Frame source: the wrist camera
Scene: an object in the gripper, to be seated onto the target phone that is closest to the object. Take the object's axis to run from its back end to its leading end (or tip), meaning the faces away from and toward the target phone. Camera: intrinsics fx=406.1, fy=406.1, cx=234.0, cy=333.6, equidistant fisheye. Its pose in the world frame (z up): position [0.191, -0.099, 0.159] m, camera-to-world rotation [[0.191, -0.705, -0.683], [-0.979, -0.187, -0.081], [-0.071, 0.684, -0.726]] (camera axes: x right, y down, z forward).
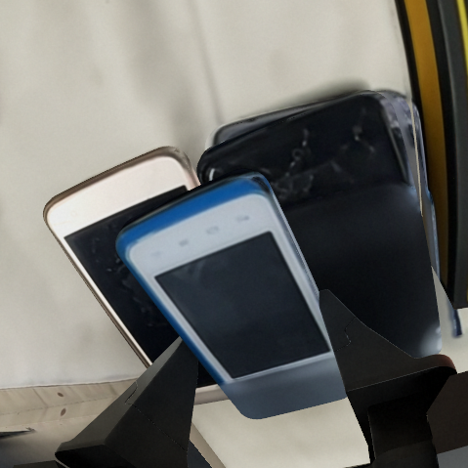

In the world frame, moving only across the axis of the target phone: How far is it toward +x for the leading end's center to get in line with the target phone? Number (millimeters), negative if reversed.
26
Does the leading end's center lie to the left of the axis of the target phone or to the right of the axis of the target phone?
Left
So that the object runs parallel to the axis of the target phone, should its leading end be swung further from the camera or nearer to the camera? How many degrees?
0°
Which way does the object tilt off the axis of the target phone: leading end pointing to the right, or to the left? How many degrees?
0°
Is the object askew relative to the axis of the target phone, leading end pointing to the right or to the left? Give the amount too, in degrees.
0°
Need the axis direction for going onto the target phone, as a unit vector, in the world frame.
[0.00, 0.00, -1.00]
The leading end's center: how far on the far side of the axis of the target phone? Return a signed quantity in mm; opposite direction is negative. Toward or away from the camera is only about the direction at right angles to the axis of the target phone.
12
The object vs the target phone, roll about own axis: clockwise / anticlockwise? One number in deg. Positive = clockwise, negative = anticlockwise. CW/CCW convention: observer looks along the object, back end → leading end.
-1
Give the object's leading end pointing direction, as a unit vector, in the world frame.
[0.00, 0.01, -1.00]
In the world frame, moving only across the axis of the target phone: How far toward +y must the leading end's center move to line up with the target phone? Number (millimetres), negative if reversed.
-34
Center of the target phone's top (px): (345, 274)
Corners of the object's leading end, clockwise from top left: (113, 226), (257, 158), (355, 380), (248, 407)
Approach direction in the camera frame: [0.07, -0.68, 0.73]
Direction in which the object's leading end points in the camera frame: [0.06, -0.69, 0.72]
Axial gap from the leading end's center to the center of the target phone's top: 6 mm
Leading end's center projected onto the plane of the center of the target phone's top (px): (252, 304)
